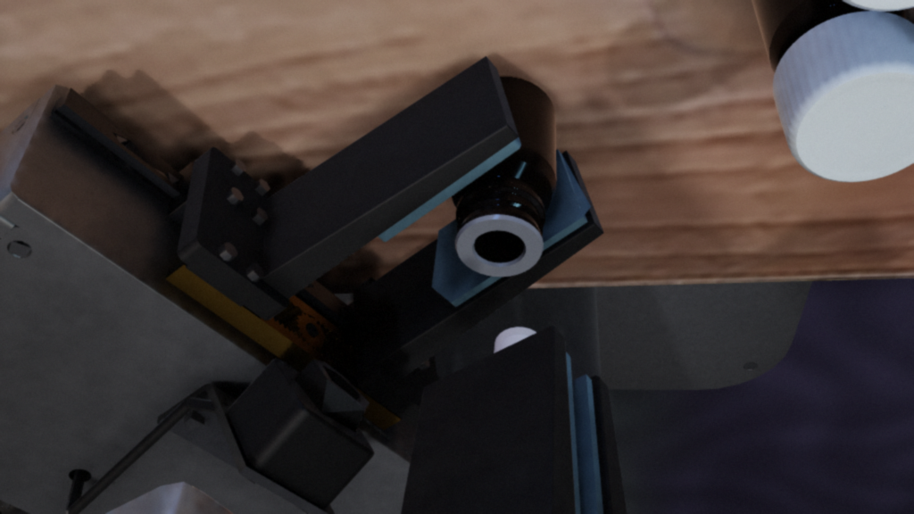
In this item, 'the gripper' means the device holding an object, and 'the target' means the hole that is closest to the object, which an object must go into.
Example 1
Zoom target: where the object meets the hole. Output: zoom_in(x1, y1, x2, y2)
zoom_in(430, 200, 650, 420)
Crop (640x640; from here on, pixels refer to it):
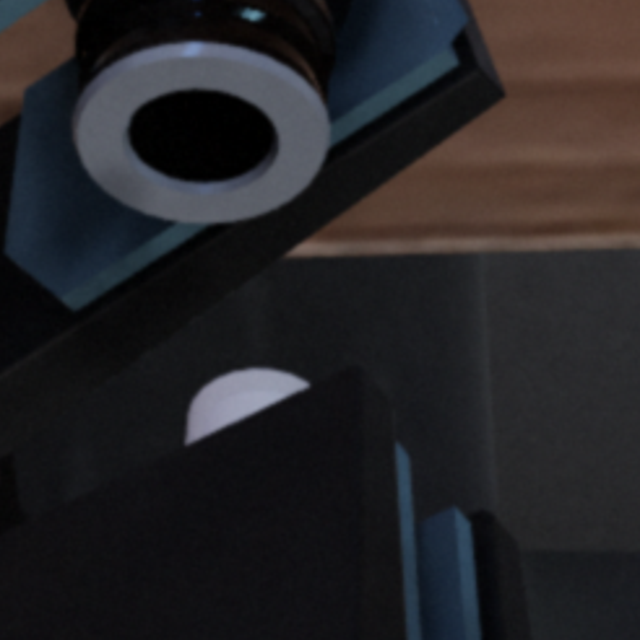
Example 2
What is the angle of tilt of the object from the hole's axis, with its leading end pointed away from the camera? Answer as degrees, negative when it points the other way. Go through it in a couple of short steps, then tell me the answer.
If it were straight, the object would be seen about 54° from end-on
It's seen about 44° from end-on
Its back end leans 54 - 44 = 10° toward the camera, so its leading end points away from the camera
Answer: +10
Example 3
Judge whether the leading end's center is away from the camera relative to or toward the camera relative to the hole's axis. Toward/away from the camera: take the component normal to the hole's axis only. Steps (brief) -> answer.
Leading end at (259, 419), hole at (200, 142)
Gap along the axis ≈ 21.1 mm
Pushed straight in, it lands at (263, 193)
Its miss has a component of 49.3 px away from the camera
Scale that way ≈ 8.92 px/mm
Offset = 49.3 / 8.92 = 5.5 mm
Answer: away
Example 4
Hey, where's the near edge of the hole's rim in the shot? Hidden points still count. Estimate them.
(201, 91)
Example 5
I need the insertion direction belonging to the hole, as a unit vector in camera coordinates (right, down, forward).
[0.06, -0.74, 0.67]
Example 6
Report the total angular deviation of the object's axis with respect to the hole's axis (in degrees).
9 degrees
